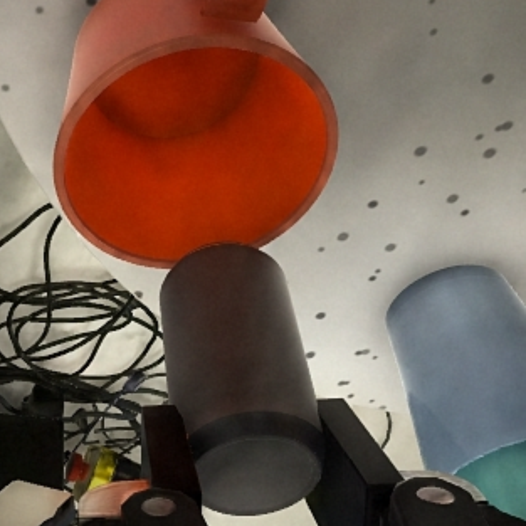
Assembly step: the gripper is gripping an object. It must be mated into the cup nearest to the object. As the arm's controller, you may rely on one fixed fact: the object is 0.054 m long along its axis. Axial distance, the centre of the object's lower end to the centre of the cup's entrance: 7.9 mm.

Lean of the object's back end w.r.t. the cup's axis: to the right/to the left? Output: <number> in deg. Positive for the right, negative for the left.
-2
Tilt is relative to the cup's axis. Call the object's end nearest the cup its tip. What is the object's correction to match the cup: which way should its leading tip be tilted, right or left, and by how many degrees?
Left, 2 degrees
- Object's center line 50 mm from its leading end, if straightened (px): (265, 476)
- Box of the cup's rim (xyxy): [64, 48, 327, 263]
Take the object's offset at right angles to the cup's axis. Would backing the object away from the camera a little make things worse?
Yes
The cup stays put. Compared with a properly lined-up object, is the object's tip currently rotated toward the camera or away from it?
The tip is rotated 7° away from the camera.
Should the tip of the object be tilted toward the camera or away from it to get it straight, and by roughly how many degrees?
Toward the camera, 7°
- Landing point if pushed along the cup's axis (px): (215, 259)
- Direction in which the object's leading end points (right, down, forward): [-0.01, -0.71, 0.71]
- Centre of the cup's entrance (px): (195, 168)
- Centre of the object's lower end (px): (221, 284)
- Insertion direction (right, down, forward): [-0.08, -0.77, 0.63]
